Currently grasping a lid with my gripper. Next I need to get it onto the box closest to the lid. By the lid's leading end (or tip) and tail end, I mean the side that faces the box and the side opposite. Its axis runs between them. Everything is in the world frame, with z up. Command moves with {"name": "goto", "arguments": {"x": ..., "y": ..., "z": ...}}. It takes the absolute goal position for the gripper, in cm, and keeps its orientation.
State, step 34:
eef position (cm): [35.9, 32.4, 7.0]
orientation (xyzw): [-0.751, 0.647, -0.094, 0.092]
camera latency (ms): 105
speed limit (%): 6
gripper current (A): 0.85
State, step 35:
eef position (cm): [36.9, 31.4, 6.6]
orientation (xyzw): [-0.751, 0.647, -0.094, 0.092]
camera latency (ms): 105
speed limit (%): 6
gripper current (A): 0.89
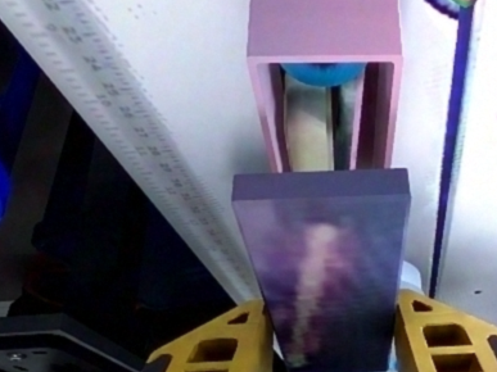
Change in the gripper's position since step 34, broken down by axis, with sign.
[1.0, -1.0, -0.4]
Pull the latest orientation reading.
[-0.751, 0.647, -0.094, 0.092]
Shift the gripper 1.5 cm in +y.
{"name": "goto", "arguments": {"x": 36.9, "y": 32.9, "z": 6.6}}
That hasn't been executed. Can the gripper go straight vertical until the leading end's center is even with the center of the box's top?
{"name": "goto", "arguments": {"x": 36.9, "y": 31.4, "z": 3.8}}
